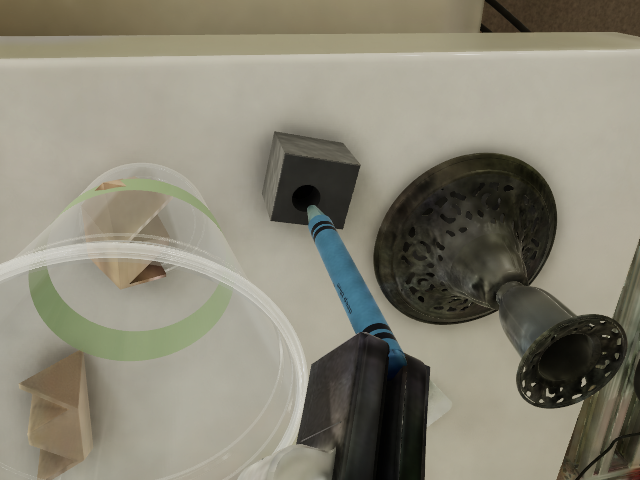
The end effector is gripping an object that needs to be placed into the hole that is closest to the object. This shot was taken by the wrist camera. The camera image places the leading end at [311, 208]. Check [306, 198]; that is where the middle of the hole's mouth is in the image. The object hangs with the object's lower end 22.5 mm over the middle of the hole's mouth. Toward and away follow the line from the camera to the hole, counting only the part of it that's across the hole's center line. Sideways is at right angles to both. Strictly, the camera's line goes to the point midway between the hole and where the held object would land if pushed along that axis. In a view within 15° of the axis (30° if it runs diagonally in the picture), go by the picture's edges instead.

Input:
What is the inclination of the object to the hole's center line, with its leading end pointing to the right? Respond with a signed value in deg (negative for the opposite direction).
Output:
0
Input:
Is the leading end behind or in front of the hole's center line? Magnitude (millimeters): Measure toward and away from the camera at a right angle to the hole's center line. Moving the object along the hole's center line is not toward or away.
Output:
6.7 mm in front
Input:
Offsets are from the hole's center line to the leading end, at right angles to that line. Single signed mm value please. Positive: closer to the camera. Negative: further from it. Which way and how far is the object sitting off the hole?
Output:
6.7
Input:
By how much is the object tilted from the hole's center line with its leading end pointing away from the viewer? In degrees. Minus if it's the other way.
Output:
-1
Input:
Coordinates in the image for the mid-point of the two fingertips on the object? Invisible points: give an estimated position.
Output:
[364, 361]
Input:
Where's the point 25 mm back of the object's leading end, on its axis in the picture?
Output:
[329, 244]
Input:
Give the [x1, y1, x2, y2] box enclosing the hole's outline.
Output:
[291, 184, 320, 211]
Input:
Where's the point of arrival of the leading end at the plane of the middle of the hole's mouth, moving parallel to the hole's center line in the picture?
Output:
[299, 183]
